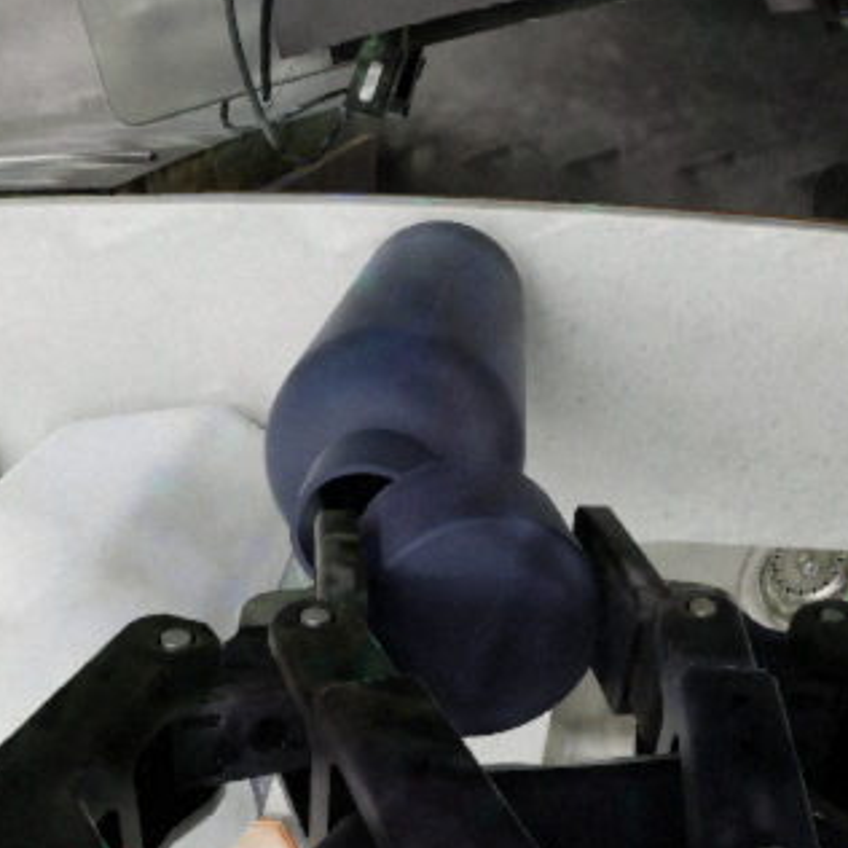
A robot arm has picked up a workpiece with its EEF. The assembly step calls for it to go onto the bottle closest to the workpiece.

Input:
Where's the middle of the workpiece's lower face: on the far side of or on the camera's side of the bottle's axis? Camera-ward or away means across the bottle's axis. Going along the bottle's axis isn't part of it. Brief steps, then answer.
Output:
Leading end at (457, 562), bottle at (366, 537)
Gap along the axis ≈ 33.3 mm
Pushed straight on, it lands at (468, 486)
Its miss has a component of 73.6 px towards the camera
Scale that way ≈ 3.97 px/mm
Offset = 73.6 / 3.97 = 18.5 mm
Answer: camera's side

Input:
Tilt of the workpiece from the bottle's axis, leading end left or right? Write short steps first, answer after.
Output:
Leading end at (457, 562)
20 mm back along its center line: (474, 614)
If it were straight, that would be at (447, 621)
The difference has a component of 24.1 px right
At about 5.84 px/mm, that's 24.1 / 5.84 = 4.1 mm
Its back end leans asin(4.1 / 20) = 12° that way, so its leading end points left
Answer: left

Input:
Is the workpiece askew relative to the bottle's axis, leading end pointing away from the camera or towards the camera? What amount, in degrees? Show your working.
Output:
Leading end at (457, 562)
20 mm back along its center line: (474, 614)
If it were straight, that would be at (447, 621)
The difference has a component of 11.3 px towards the camera
At about 4.95 px/mm, that's 11.3 / 4.95 = 2.3 mm
Its back end leans asin(2.3 / 20) = 7° that way, so its leading end points away from the camera
Answer: away, 7°
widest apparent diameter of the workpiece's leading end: 224 px
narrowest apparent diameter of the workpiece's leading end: 197 px
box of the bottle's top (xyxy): [289, 465, 445, 603]
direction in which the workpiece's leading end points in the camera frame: [0.06, -0.29, 0.96]
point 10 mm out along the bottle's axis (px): (358, 558)
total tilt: 14°
